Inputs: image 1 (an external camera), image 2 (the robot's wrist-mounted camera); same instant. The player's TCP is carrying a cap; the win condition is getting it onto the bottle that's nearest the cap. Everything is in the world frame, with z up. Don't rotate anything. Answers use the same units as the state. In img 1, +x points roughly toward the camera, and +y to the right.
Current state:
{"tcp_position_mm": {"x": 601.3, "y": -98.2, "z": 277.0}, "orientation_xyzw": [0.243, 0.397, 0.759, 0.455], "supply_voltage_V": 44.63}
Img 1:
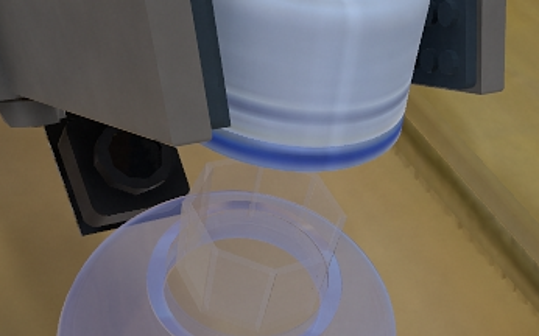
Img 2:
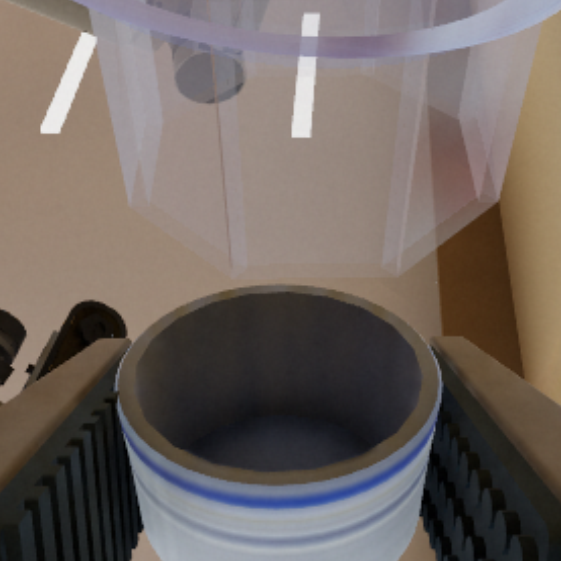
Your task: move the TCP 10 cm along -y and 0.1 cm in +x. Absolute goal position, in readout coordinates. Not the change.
{"x": 602.3, "y": -198.2, "z": 277.0}
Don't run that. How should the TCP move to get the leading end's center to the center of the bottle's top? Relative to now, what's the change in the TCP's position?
{"x": -3.2, "y": 2.0, "z": -26.1}
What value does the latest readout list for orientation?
[0.243, 0.397, 0.759, 0.455]
